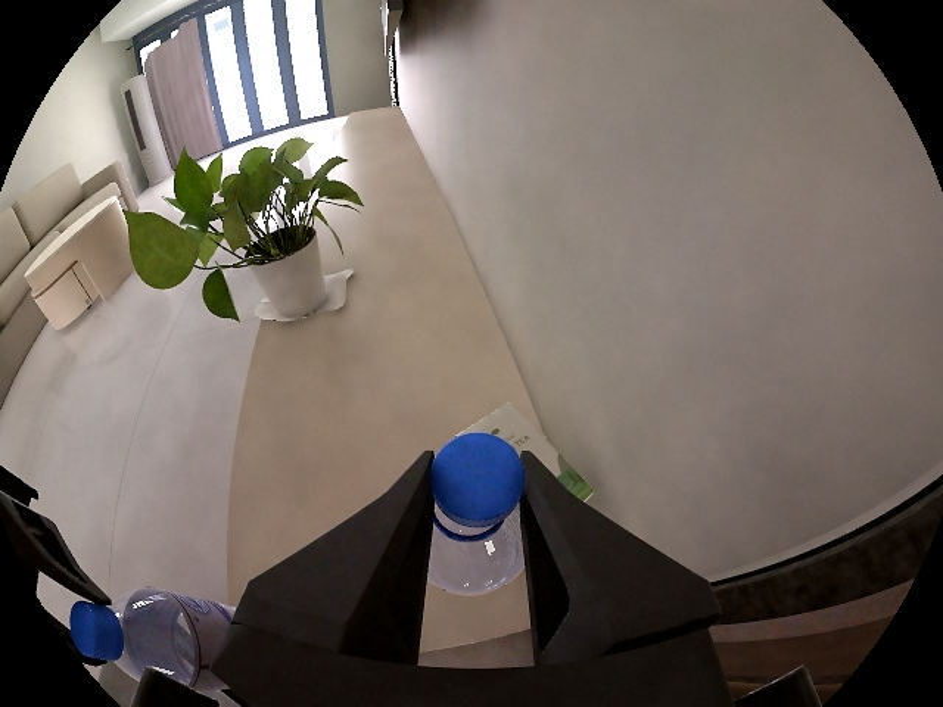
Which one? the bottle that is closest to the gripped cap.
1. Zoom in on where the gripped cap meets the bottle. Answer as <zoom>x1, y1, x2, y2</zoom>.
<zoom>380, 400, 570, 590</zoom>
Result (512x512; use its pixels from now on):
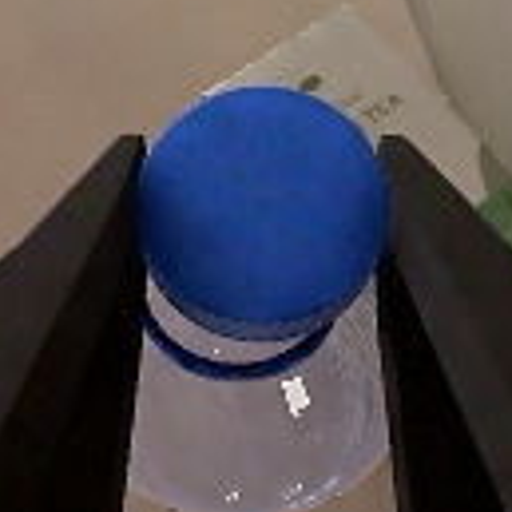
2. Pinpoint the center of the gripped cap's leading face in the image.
[261, 226]
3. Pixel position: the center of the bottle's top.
[237, 249]
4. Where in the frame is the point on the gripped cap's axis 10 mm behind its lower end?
[262, 204]
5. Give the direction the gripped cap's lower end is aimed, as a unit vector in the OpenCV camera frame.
[0.00, 0.59, 0.80]
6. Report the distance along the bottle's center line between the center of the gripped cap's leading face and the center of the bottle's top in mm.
4.1 mm
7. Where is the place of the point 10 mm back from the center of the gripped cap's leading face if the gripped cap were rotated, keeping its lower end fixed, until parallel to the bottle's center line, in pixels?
[262, 197]
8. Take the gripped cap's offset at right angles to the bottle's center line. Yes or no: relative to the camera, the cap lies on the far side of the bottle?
Yes
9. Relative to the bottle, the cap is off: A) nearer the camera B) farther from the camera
B
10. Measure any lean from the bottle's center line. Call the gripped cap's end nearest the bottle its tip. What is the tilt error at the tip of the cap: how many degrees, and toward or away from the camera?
4.7° away from the camera
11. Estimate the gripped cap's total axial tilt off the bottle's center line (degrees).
4.7
